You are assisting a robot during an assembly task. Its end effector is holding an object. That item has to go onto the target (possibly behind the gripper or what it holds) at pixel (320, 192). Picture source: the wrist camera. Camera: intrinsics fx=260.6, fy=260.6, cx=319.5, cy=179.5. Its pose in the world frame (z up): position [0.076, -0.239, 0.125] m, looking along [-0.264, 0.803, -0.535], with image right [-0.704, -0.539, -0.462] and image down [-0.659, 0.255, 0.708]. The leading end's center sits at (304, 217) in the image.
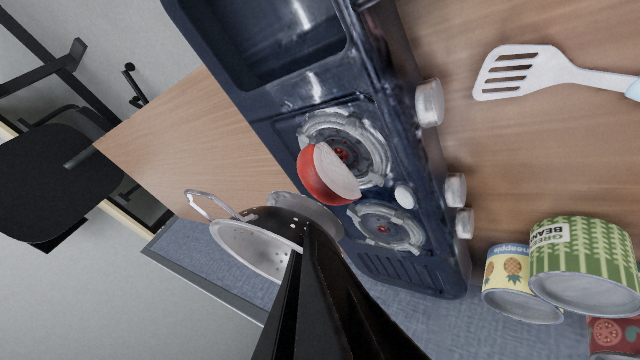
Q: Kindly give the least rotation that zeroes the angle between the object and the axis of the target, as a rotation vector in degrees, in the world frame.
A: [-2, 4, 0]
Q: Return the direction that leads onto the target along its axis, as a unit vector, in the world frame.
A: [0.00, 0.00, -1.00]
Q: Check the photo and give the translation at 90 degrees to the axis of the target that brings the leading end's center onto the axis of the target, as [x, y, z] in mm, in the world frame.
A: [-1.0, 2.3, 0.0]
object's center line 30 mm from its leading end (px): (285, 255)
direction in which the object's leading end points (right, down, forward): [0.39, -0.74, 0.55]
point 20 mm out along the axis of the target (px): (307, 212)
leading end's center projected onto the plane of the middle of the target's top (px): (321, 191)
